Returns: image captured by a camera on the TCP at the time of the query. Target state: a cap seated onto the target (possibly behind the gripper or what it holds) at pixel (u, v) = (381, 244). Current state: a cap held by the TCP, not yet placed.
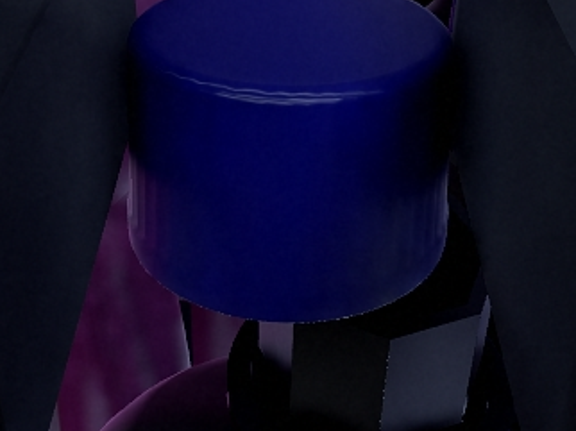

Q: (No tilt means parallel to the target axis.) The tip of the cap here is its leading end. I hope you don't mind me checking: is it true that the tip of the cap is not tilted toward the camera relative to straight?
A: No
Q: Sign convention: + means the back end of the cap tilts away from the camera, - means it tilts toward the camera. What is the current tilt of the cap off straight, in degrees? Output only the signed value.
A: +6
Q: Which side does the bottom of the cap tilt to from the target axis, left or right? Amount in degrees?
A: 1° right
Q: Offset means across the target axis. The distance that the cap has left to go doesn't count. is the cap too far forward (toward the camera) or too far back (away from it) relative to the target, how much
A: too far forward, 3.9 mm
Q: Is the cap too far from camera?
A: No
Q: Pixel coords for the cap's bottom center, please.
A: (286, 218)
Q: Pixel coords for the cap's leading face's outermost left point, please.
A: (133, 207)
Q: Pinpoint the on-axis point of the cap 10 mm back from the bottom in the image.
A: (288, 120)
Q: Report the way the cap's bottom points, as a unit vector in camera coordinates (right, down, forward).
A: [-0.01, 0.93, 0.37]
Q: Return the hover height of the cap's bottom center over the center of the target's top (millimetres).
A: 5.5
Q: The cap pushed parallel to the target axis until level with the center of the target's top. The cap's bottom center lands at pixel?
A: (285, 263)
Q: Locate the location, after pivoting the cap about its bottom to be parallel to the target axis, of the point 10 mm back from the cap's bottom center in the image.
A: (290, 127)
